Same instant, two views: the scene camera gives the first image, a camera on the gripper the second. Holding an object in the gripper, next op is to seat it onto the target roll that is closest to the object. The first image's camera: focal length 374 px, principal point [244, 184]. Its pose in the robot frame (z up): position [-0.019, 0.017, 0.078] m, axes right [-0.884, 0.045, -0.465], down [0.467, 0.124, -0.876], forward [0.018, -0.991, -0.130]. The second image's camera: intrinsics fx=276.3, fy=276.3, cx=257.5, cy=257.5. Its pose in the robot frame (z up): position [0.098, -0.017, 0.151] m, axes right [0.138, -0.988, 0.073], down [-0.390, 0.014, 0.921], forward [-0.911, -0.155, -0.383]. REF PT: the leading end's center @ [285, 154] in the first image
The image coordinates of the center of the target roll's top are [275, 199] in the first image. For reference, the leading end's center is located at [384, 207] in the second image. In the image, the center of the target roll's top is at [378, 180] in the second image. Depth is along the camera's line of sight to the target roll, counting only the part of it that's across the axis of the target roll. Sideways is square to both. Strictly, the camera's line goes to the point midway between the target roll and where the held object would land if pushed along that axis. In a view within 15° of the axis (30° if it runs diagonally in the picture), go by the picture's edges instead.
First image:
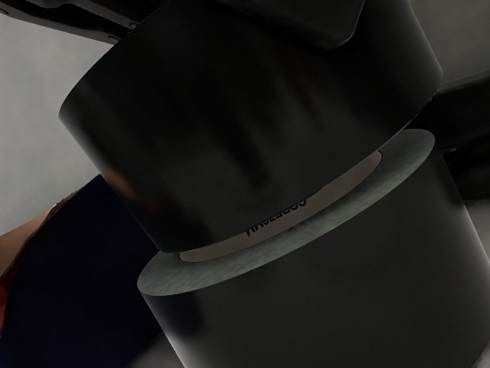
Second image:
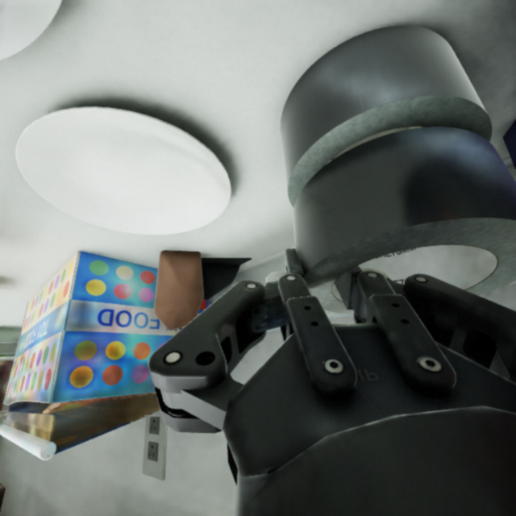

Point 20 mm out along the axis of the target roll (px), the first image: [249, 150]
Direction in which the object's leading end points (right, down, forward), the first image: [0.55, 0.81, 0.21]
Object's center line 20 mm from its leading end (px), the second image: [392, 234]
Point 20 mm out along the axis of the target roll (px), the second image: [386, 208]
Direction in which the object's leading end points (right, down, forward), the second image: [0.00, -0.87, 0.48]
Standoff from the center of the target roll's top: 12.1 mm
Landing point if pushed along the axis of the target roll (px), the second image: [379, 191]
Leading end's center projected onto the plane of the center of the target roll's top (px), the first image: [299, 182]
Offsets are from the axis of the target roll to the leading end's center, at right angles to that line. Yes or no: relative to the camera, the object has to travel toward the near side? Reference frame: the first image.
Yes
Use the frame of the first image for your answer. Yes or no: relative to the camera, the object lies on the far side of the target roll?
Yes
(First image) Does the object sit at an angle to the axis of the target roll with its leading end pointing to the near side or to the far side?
Far side
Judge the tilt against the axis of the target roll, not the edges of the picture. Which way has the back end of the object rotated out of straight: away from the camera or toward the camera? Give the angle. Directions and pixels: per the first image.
Toward the camera, 5°
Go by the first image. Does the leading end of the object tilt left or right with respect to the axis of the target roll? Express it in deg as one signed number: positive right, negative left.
5
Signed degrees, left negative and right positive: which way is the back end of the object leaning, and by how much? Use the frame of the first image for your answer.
-5°
